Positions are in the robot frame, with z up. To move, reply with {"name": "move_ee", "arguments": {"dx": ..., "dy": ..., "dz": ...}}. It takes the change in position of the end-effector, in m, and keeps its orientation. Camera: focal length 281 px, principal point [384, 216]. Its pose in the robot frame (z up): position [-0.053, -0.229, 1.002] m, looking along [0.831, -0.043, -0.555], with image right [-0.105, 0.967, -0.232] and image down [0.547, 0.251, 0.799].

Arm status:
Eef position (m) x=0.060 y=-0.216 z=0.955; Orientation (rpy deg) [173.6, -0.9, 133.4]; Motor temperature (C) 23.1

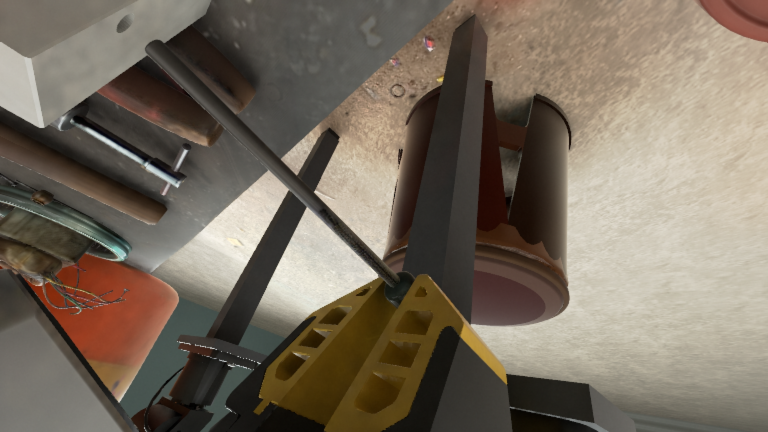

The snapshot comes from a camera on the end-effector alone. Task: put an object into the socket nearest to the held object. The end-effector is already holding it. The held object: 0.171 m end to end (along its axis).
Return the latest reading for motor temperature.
23.1 C
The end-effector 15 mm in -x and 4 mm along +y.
{"name": "move_ee", "arguments": {"dx": -0.015, "dy": 0.004, "dz": 0.000}}
